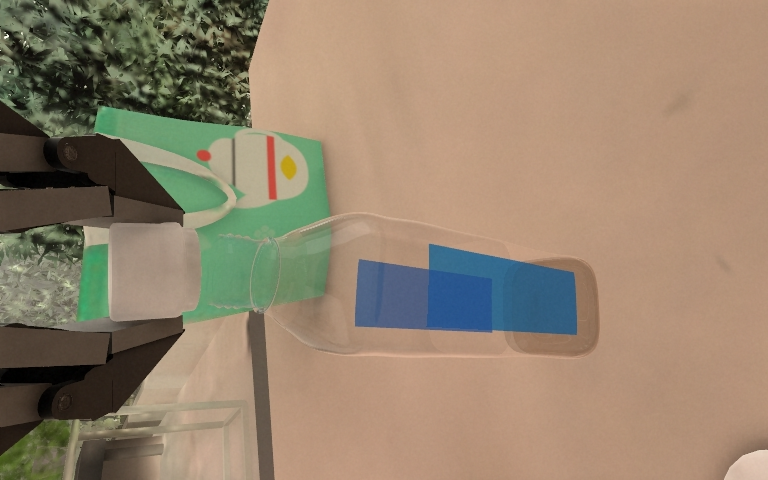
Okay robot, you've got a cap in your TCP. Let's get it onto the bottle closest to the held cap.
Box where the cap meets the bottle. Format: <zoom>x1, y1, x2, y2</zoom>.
<zoom>90, 190, 280, 380</zoom>
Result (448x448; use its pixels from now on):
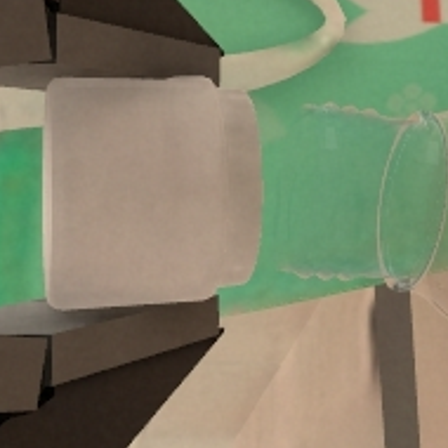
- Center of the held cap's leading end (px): (242, 186)
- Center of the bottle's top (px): (307, 188)
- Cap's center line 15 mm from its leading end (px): (127, 190)
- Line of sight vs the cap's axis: 79°
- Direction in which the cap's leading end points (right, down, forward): [0.82, 0.00, 0.57]
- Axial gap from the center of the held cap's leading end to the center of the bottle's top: 9 mm
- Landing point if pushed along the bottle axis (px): (302, 192)
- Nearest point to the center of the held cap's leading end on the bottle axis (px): (246, 181)
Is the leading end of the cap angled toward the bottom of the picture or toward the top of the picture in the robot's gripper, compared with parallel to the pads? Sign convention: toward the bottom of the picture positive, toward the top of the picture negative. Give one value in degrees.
-1
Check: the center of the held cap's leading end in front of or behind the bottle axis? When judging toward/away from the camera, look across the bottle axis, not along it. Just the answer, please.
Behind
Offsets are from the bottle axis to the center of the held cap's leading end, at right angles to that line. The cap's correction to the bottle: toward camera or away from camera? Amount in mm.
Toward camera, 3 mm.
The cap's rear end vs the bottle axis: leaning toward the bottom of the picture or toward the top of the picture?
Down
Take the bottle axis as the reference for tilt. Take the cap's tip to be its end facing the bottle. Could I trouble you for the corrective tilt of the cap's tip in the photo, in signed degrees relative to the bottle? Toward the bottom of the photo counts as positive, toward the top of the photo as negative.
+9°
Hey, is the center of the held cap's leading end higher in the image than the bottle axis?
No
